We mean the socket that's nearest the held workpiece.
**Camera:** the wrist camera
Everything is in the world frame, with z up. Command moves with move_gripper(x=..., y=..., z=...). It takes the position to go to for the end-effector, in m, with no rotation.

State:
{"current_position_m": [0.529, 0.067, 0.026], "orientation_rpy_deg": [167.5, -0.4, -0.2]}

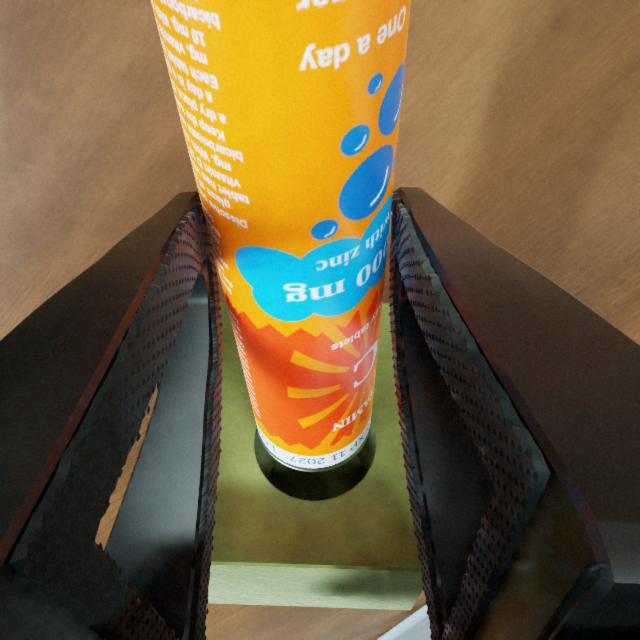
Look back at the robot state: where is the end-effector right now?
[0.529, 0.067, 0.026]
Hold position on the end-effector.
move_gripper(x=0.529, y=0.067, z=0.026)
